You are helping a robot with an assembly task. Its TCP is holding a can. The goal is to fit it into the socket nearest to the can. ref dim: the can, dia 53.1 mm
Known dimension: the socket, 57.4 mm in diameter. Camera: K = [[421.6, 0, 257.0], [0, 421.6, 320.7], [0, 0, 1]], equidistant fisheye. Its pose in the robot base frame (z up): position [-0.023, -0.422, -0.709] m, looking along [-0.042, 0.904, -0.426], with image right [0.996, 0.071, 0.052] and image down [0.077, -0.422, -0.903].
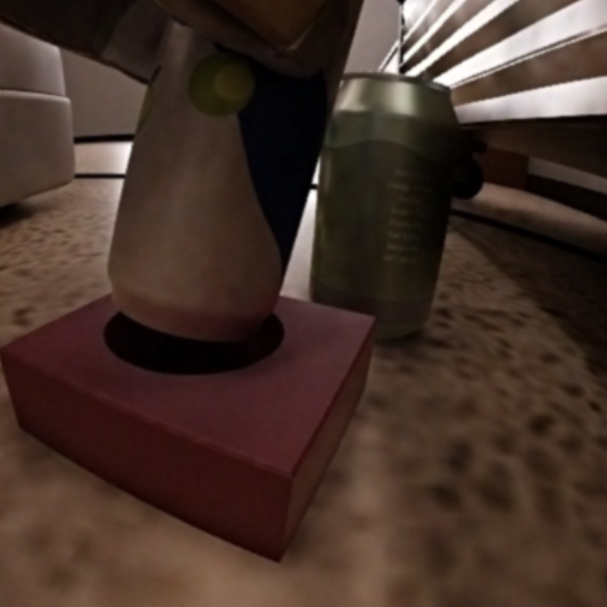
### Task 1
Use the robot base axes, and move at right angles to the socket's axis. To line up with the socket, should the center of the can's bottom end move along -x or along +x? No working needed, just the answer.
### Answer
+x

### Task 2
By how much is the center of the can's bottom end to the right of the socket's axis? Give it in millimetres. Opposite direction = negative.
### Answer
-2.3

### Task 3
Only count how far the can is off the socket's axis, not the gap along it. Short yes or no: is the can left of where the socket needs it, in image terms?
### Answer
Yes

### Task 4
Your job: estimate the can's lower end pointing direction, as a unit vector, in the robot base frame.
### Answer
[-0.20, -0.12, -0.97]

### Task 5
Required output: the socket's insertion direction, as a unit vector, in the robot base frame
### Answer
[0.00, 0.00, -1.00]

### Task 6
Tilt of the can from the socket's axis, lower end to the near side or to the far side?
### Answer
near side

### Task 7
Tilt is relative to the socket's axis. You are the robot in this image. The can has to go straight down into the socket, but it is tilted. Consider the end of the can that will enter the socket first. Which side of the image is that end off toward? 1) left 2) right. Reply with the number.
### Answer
1

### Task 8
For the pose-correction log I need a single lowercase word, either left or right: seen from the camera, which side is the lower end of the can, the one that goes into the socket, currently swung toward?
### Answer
left

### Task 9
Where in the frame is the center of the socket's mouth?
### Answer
(193, 326)

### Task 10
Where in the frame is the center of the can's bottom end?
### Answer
(186, 309)

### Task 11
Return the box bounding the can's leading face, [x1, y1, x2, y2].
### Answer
[111, 283, 259, 343]

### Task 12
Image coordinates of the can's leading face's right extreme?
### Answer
(258, 324)

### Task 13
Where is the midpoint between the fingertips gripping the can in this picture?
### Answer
(271, 69)

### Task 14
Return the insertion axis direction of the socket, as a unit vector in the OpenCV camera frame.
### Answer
[-0.05, 0.90, 0.43]

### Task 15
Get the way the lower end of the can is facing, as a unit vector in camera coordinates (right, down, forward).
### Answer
[-0.26, 0.91, 0.31]

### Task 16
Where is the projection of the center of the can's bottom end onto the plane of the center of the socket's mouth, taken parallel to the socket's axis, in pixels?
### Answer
(186, 325)

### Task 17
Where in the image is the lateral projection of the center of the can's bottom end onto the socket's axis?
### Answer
(193, 310)
